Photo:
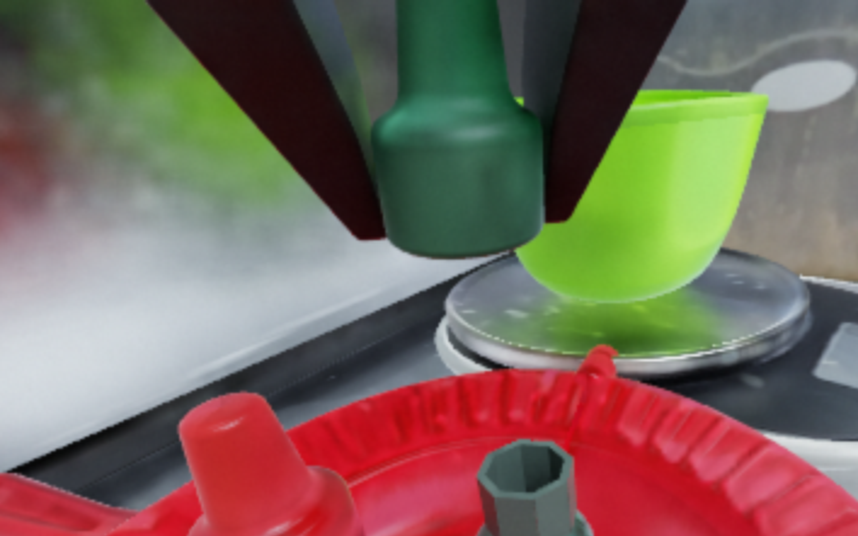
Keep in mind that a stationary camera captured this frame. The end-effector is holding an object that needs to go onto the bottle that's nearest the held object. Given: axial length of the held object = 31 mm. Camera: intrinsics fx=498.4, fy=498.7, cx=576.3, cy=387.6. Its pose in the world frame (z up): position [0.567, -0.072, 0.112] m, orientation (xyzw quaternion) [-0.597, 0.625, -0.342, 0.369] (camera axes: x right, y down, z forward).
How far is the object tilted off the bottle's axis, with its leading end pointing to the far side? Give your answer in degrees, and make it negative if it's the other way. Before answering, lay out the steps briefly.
If it were straight, the object would be seen about 78° from end-on
It's seen about 72° from end-on
Its top leans 78 - 72 = 6° to the near side, so its leading end points to the far side
=> 6

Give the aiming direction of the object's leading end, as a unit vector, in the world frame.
[0.11, 0.04, -0.99]

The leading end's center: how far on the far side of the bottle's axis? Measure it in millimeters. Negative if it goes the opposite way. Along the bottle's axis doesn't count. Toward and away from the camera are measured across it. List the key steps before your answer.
Leading end at (468,234), bottle at (525,466)
Gap along the axis ≈ 36.8 mm
Pushed straight on, it lands at (503,457)
Its miss has a component of 13.3 px to the far side
Scale that way ≈ 3.67 px/mm
Offset = 13.3 / 3.67 = 3.6 mm
=> 3.6

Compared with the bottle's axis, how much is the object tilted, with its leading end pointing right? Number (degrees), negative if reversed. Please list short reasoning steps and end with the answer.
Leading end at (468,234)
20 mm back along its center line: (443,52)
If it were straight, that would be at (439,53)
The difference has a component of 3.8 px right
At about 9.21 px/mm, that's 3.8 / 9.21 = 0.4 mm
Its top leans asin(0.4 / 20) = 1° that way, so its leading end points left
=> -1

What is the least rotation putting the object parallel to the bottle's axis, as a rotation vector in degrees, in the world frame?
[-2, 6, 0]

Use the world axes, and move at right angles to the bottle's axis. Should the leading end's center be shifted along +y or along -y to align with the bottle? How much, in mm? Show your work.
Move right ≈ 3.3 mm, along [0.18, -0.98, 0.00]
Move to the far side ≈ -3.6 mm, along [0.98, 0.18, 0.00]
y: 3.3 × -0.98 + -3.6 × 0.18 = -3.9 mm
=> -y, 3.9 mm

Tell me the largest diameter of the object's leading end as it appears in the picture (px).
157 px

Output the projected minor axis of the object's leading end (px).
51 px

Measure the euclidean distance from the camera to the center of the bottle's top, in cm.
8.3 cm

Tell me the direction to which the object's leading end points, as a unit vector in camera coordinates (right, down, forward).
[0.01, 0.81, 0.58]

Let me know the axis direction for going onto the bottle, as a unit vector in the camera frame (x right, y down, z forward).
[0.05, 0.87, 0.49]

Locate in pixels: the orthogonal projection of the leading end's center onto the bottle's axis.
(494,237)
